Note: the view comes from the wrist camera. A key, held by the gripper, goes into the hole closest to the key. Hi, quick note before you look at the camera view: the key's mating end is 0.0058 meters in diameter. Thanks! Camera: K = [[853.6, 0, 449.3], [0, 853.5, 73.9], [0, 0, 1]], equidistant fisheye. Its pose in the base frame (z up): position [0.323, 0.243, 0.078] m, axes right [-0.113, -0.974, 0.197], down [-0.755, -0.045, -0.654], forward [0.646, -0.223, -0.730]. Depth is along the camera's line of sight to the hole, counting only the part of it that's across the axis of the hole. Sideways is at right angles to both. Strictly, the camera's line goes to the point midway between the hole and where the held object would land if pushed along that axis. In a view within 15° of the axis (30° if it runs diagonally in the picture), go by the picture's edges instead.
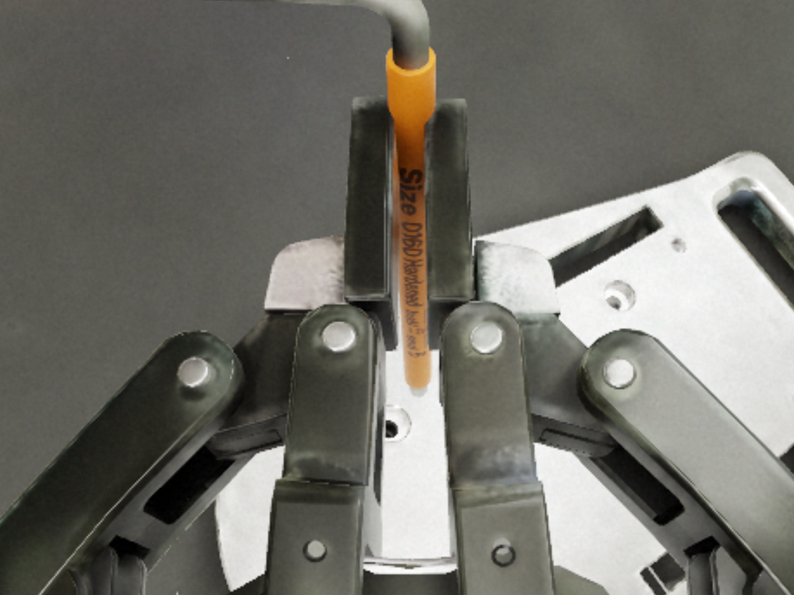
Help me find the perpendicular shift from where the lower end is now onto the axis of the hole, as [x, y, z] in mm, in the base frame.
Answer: [-0.2, 3.7, 0.0]
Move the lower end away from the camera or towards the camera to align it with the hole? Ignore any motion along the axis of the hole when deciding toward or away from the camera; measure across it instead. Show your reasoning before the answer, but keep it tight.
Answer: Lower end at (418, 390), hole at (391, 423)
Gap along the axis ≈ 30.4 mm
Pushed straight in, it lands at (402, 422)
Its miss has a component of 5.5 px away from the camera
Scale that way ≈ 2.86 px/mm
Offset = 5.5 / 2.86 = 1.9 mm
Final answer: towards
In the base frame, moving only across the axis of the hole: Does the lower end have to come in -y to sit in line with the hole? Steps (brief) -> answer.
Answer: Move right ≈ -3.2 mm, along [-0.48, -0.88, 0.00]
Move away from the camera ≈ -1.9 mm, along [0.88, -0.48, 0.00]
y: -3.2 × -0.88 + -1.9 × -0.48 = 3.7 mm
Final answer: no
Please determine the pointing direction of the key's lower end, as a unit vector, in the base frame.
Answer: [-0.03, -0.18, -0.98]
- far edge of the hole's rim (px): (398, 408)
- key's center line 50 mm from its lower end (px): (415, 317)
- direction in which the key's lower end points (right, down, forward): [-0.02, 0.67, 0.74]
